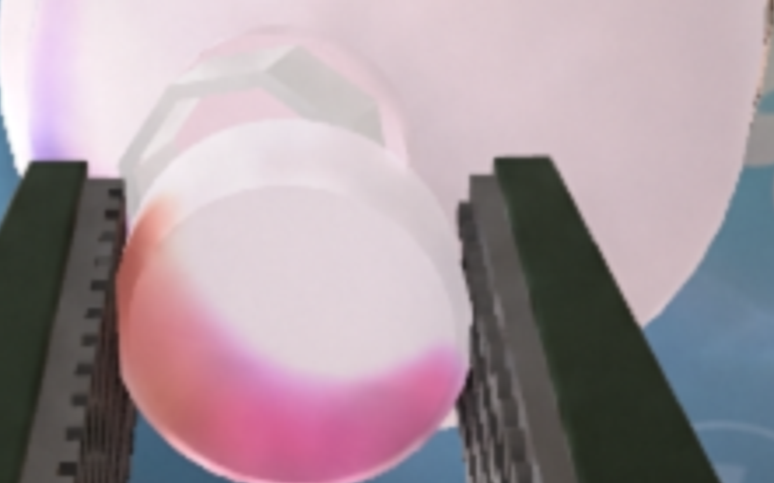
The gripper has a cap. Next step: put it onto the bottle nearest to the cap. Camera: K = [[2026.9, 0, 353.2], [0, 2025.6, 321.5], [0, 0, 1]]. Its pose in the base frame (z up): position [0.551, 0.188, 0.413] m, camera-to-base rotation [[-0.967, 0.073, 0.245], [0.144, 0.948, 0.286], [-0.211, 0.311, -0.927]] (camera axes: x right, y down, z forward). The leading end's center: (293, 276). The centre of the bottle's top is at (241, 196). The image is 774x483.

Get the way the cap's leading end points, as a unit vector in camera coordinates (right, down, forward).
[-0.03, -0.30, 0.95]
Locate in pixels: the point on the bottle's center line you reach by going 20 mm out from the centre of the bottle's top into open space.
(173, 262)
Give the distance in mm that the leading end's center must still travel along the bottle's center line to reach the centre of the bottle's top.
8.4 mm
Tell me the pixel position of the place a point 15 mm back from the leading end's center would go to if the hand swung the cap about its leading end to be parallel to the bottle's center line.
(245, 334)
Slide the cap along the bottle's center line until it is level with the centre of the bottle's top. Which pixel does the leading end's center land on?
(316, 248)
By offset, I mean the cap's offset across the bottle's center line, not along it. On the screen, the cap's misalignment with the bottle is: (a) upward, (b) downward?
(b) downward
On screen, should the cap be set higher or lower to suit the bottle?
higher
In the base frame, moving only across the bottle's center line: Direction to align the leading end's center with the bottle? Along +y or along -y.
-y
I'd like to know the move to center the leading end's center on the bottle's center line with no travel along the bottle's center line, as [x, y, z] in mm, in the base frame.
[5.9, -5.2, 0.0]
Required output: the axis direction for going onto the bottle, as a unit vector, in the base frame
[0.00, 0.00, -1.00]
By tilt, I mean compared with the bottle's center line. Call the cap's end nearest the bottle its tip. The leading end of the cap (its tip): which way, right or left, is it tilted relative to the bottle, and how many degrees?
Left, 14.0°
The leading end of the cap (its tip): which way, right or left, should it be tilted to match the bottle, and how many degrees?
Right, 14.0°
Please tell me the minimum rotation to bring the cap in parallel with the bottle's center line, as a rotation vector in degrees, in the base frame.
[1, 14, 0]
